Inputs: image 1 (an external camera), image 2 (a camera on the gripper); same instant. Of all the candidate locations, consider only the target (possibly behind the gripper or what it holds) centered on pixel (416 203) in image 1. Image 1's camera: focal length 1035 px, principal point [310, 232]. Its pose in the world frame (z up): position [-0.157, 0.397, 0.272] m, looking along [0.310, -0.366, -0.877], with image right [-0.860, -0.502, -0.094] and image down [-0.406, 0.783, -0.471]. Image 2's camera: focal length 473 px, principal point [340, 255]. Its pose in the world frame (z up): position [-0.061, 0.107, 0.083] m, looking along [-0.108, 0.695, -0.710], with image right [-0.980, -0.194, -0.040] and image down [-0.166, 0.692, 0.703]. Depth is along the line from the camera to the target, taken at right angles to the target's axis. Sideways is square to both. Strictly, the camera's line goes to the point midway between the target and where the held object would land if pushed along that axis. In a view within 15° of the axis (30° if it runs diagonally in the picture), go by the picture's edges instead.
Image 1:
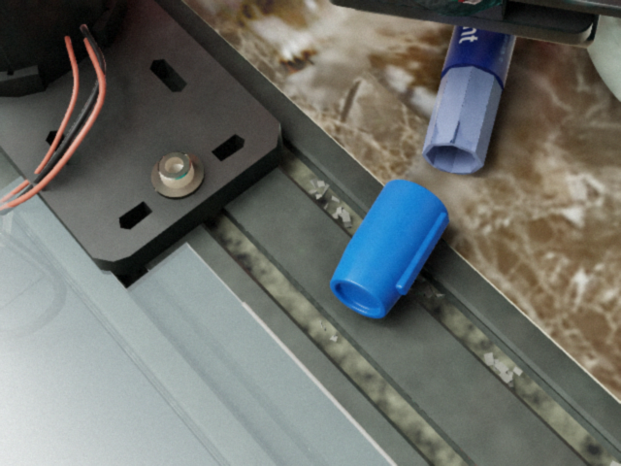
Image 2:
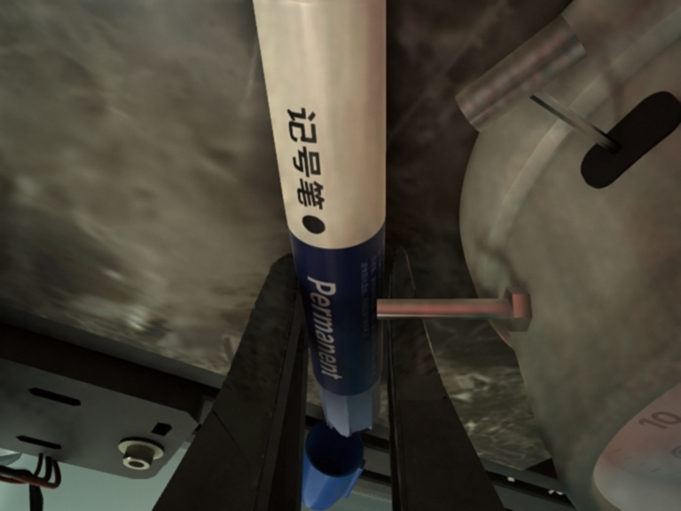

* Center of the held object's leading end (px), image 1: [452, 159]
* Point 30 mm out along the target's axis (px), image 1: [463, 127]
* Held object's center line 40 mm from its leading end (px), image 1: [480, 51]
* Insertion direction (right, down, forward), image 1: [-0.51, 0.76, -0.40]
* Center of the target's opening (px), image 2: [335, 446]
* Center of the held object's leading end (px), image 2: [351, 409]
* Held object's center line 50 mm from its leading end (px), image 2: [344, 315]
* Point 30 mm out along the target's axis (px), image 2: [353, 402]
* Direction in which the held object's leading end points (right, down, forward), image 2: [0.05, 0.70, 0.72]
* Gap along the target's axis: 20 mm
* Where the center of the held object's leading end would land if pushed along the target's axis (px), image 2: [339, 438]
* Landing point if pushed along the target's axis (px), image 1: [420, 210]
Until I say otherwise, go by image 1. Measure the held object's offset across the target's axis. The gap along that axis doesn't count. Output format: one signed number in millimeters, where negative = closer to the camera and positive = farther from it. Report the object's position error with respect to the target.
3
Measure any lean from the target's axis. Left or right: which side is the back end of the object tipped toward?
Left
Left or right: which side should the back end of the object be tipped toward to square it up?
Right
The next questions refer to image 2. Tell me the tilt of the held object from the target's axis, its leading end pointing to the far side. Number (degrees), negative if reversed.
8
